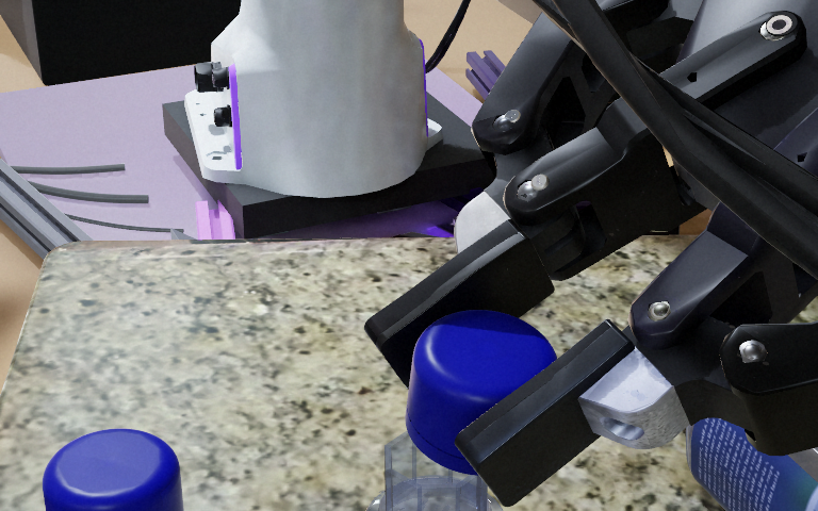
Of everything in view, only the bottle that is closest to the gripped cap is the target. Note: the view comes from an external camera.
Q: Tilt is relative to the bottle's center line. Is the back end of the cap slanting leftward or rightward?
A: It slants rightward.
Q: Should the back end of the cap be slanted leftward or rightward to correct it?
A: It should be slanted leftward.
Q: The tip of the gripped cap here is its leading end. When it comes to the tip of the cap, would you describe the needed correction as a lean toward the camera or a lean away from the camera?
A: Toward
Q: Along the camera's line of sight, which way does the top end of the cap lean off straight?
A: Toward the camera
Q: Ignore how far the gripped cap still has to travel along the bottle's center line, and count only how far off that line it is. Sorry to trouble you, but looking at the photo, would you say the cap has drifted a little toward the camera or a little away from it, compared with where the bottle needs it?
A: toward
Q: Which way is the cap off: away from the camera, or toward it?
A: toward
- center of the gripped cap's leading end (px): (475, 424)
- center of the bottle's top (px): (435, 455)
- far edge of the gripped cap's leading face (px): (477, 376)
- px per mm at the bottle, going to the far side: 2.8
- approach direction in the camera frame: [-0.01, 0.87, 0.49]
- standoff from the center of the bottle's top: 18 mm
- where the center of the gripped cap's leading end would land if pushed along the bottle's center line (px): (473, 492)
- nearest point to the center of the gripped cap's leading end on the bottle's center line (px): (437, 389)
